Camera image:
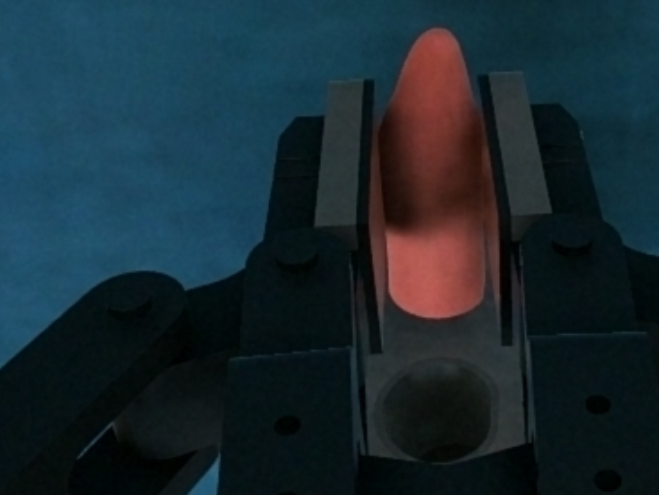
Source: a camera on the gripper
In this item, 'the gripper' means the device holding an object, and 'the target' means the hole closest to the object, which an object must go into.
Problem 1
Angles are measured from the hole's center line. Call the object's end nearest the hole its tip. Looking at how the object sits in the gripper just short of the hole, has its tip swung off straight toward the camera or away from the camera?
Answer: Its tip has swung 12° toward the camera.
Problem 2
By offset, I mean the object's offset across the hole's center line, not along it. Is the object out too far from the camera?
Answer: Yes
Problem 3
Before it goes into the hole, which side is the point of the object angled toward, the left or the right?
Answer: It's angled toward the left.
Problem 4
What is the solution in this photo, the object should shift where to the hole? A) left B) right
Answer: A
